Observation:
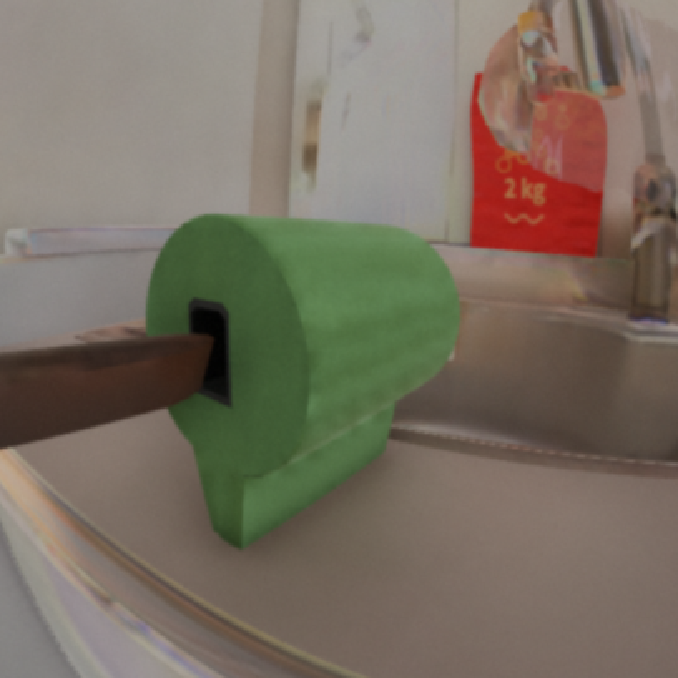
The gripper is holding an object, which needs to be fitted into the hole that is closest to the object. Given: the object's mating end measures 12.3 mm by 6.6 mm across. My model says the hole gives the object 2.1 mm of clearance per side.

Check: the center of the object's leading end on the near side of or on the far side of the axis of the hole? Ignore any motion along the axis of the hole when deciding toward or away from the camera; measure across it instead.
Near side

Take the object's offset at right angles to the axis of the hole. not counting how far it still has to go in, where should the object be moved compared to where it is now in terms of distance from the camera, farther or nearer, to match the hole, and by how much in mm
farther, 3.7 mm

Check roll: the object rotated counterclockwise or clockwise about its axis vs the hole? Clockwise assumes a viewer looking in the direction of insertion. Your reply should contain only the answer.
Clockwise

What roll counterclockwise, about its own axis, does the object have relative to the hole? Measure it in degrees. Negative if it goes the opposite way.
-23

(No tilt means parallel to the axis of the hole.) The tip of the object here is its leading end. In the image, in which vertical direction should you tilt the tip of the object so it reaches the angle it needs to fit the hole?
Up

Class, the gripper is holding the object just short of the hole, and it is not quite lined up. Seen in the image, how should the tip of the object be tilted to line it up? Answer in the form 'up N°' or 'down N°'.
up 2°

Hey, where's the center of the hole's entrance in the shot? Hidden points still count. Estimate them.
[208, 351]

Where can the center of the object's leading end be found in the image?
[208, 362]

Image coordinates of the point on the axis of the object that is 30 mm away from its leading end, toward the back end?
[47, 392]

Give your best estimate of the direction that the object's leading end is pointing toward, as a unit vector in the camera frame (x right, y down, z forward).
[0.60, -0.06, 0.80]

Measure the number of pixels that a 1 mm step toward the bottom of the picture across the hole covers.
5.2

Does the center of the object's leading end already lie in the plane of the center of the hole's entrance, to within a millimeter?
No

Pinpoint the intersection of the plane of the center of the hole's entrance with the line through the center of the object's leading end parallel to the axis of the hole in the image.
[221, 358]
